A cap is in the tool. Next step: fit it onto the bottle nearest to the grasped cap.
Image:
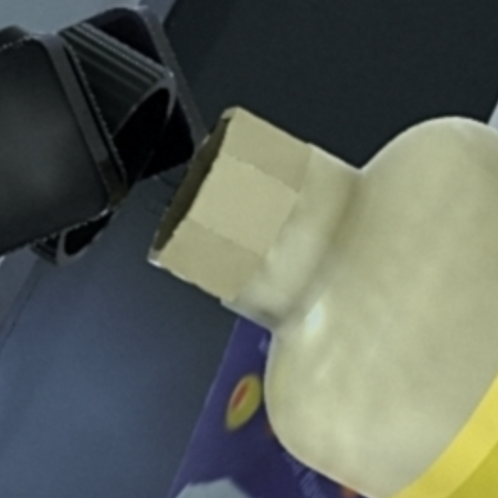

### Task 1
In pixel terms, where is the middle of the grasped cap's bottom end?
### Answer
(118, 172)

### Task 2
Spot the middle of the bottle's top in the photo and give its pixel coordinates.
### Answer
(191, 184)

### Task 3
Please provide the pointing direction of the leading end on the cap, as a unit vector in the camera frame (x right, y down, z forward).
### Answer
[0.85, 0.50, -0.18]

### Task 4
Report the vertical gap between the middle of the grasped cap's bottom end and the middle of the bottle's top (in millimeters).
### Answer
8.0 mm

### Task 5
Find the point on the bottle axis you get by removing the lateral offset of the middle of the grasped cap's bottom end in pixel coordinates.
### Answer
(132, 152)

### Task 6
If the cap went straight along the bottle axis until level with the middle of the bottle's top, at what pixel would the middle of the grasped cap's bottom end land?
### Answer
(175, 203)

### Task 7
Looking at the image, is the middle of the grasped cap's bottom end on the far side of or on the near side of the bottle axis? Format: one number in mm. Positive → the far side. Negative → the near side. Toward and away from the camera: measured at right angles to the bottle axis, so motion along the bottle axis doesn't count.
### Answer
+4.2

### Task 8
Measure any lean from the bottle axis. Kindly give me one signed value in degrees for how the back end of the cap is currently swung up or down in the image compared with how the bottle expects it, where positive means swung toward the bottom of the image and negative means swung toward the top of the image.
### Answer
-2°

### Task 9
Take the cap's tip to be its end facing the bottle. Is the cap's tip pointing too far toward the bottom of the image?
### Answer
Yes

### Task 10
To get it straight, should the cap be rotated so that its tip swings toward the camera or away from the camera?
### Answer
Away from the camera

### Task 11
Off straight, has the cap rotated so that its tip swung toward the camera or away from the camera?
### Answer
Toward the camera
